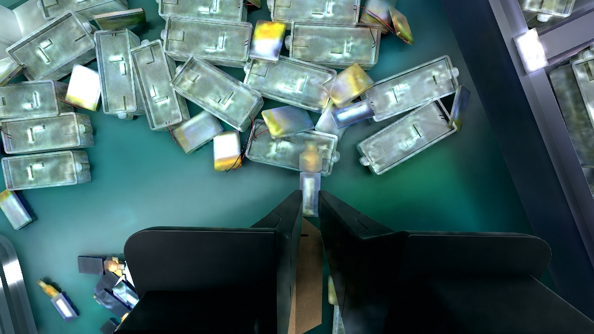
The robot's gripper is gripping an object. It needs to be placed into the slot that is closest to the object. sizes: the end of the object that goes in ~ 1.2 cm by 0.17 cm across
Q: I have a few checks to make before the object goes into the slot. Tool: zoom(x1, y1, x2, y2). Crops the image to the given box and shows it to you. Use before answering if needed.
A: zoom(220, 140, 360, 280)
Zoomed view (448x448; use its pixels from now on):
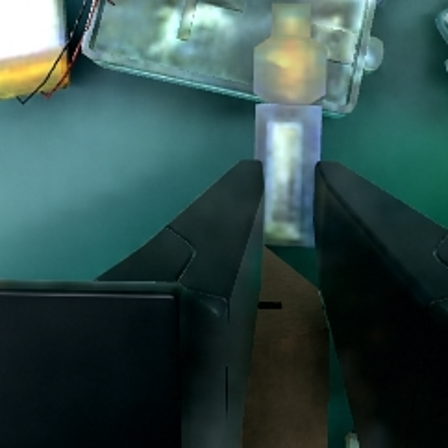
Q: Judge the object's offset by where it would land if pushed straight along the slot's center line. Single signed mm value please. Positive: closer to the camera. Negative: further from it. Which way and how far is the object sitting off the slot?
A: -5.3
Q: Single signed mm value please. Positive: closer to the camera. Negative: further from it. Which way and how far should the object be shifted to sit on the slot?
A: 5.3
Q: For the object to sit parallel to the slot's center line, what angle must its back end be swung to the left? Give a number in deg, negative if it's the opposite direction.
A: 0
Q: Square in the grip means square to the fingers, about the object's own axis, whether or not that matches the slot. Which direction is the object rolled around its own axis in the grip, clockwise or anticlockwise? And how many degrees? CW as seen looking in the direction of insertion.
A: 7 degrees clockwise
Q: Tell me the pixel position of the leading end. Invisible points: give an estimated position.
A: (285, 245)
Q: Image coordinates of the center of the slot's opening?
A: (245, 305)
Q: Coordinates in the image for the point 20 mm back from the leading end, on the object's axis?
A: (287, 136)
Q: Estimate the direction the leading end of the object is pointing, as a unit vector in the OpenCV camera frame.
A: [-0.02, 1.00, 0.02]
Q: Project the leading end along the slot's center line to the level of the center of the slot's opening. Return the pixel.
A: (284, 293)
